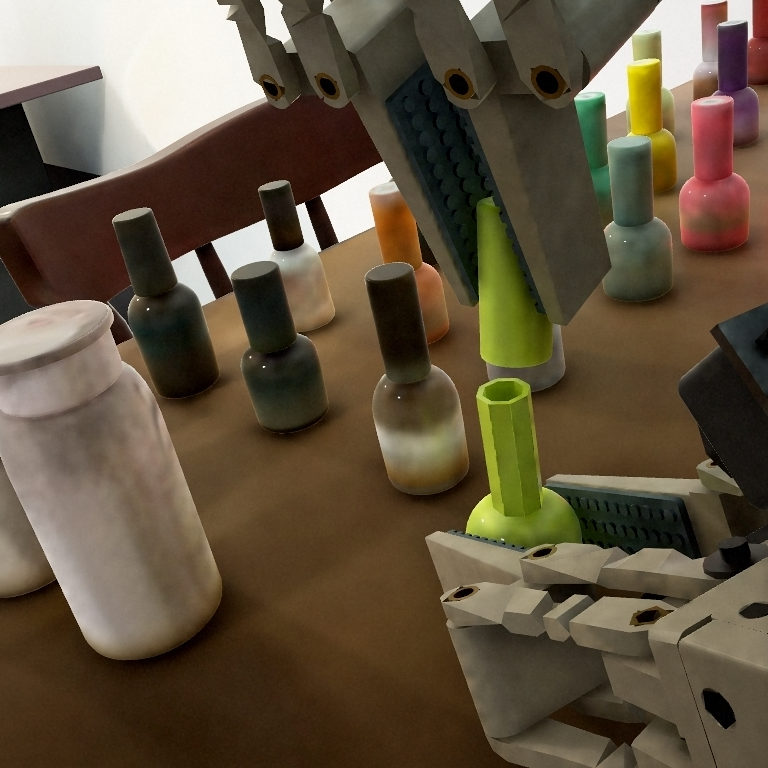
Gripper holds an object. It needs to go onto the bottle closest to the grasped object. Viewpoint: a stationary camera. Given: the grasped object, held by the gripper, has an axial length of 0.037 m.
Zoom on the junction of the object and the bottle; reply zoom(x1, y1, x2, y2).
zoom(380, 170, 620, 410)
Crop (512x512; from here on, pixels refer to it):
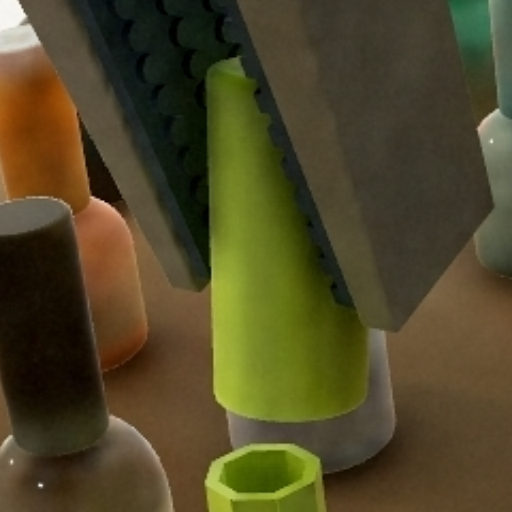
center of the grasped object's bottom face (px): (290, 398)
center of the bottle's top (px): (262, 471)
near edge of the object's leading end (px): (296, 424)
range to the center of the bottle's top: 21.3 cm
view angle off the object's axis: 71 deg
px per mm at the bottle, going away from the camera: 4.5
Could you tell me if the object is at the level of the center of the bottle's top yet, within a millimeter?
no
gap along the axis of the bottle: 6.4 mm
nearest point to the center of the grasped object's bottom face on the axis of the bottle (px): (254, 420)
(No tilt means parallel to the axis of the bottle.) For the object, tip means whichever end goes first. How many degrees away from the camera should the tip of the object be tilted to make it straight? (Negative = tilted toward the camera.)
8°
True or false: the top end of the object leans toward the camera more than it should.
False
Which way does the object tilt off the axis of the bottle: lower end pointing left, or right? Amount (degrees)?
left, 7 deg
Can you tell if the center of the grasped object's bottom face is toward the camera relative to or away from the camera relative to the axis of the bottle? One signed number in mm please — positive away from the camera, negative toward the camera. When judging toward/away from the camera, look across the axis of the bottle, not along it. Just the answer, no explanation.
4.0
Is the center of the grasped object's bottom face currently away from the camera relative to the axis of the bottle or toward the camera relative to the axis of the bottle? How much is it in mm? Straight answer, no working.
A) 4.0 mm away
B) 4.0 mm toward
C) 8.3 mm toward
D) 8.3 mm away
A
